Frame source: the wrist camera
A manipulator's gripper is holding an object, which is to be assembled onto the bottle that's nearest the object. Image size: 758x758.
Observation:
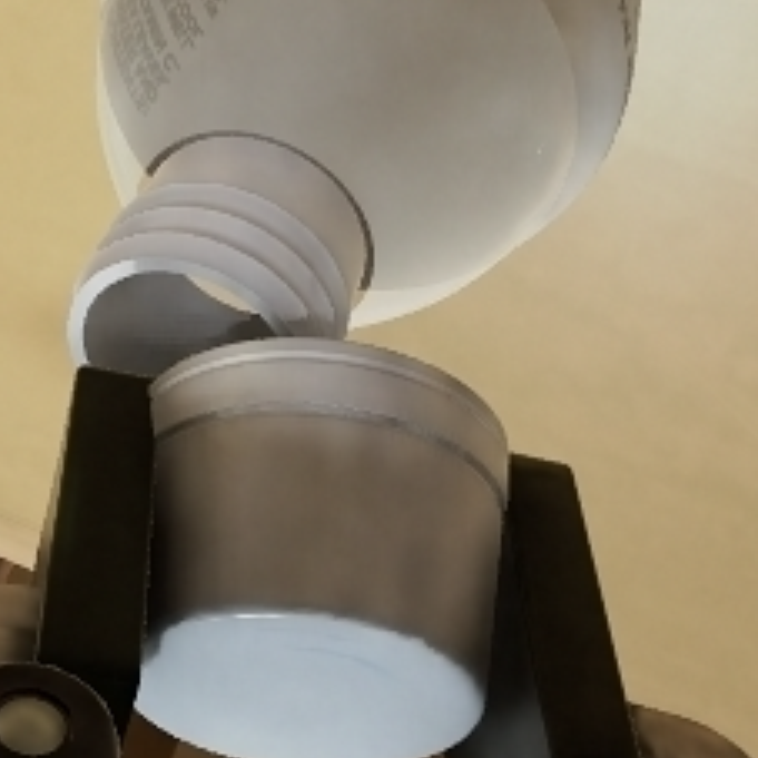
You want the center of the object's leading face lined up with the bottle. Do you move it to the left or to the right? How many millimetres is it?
14 mm left
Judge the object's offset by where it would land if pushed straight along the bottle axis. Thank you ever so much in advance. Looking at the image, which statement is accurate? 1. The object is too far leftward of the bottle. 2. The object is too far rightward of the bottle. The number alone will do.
2
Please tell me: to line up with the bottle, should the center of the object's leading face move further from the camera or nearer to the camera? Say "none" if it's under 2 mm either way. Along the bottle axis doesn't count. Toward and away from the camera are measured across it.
Further
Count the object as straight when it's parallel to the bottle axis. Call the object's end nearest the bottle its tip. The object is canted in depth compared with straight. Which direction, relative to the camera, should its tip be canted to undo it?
Away from the camera
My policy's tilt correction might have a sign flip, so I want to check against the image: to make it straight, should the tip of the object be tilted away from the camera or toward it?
The tip should be tilted away from the camera.
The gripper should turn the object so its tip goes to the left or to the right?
So the tip goes to the right.
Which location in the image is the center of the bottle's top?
(186, 362)
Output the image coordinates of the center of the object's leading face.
(319, 441)
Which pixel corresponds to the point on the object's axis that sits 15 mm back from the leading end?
(306, 602)
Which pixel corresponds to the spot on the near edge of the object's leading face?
(384, 345)
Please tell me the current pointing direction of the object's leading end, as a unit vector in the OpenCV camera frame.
[0.10, -0.72, 0.68]
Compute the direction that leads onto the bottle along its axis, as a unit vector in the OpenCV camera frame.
[0.31, -0.49, 0.81]
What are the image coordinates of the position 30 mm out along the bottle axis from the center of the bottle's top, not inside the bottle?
(64, 589)
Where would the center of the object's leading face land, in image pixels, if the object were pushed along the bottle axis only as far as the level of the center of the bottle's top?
(358, 349)
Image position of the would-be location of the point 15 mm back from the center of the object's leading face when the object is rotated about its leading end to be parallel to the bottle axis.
(267, 566)
